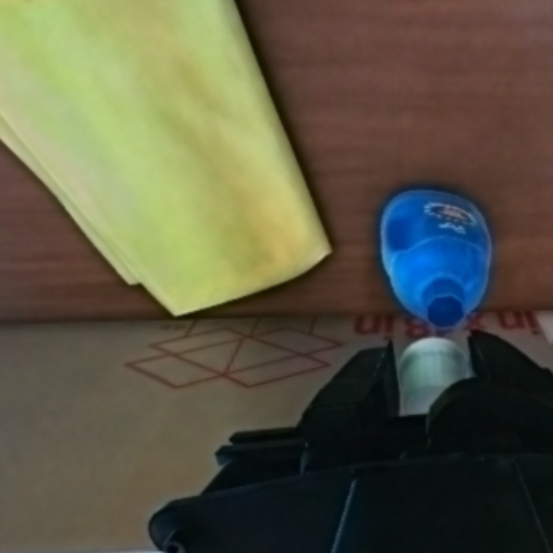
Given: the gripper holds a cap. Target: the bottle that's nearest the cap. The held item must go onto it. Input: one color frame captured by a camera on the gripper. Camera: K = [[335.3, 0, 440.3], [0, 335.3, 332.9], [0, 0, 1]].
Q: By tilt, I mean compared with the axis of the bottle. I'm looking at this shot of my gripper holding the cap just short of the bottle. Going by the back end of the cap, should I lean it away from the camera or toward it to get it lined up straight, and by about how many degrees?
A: Away from the camera, 5.4°

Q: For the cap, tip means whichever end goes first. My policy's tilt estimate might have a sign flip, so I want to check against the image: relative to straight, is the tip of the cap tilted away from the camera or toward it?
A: The tip is tilted away from the camera.

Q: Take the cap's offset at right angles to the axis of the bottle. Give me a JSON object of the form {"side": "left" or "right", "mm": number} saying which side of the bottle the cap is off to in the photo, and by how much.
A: {"side": "left", "mm": 7.0}
